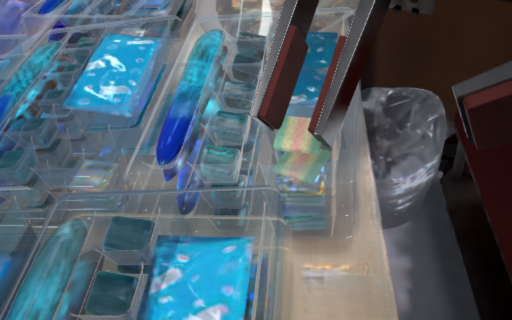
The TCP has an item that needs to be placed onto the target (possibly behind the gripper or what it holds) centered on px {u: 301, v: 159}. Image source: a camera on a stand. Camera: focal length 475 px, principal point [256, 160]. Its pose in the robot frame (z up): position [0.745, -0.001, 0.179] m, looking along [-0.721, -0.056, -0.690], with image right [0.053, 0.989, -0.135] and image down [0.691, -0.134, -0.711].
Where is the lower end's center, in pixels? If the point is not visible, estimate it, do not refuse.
[299, 136]

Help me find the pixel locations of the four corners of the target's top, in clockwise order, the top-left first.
[291, 140], [330, 150], [312, 180], [272, 169]

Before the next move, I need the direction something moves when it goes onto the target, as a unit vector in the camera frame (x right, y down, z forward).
[0.13, 0.71, 0.69]

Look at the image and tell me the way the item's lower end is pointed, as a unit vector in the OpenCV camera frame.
[0.08, 0.69, 0.72]

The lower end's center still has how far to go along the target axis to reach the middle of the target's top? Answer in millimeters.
14.5 mm

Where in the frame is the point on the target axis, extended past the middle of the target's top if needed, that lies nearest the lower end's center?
[299, 137]

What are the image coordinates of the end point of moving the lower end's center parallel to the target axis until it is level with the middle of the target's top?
[301, 159]

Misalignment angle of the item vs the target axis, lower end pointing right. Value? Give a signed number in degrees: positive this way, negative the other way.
-3.4

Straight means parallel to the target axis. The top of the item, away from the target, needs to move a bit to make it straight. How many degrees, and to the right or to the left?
3.4° to the left

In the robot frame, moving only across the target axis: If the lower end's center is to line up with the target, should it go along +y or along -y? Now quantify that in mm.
0.0 mm

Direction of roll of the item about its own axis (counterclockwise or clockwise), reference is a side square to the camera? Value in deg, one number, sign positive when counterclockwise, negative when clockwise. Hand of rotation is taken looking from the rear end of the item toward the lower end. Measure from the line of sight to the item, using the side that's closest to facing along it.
-9.5

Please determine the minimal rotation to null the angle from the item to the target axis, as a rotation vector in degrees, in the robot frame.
[3, -2, 0]

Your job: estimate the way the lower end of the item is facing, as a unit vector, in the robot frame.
[-0.04, -0.06, -1.00]

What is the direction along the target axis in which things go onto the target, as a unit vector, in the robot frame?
[0.00, 0.00, -1.00]

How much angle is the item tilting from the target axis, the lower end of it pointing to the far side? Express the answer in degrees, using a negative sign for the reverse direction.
2.0

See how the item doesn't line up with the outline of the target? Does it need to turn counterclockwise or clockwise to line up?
clockwise

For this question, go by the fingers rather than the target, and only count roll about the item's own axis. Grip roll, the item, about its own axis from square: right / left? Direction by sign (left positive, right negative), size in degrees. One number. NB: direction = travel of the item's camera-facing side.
-14.7

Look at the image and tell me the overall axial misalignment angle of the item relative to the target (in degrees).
3.9 deg
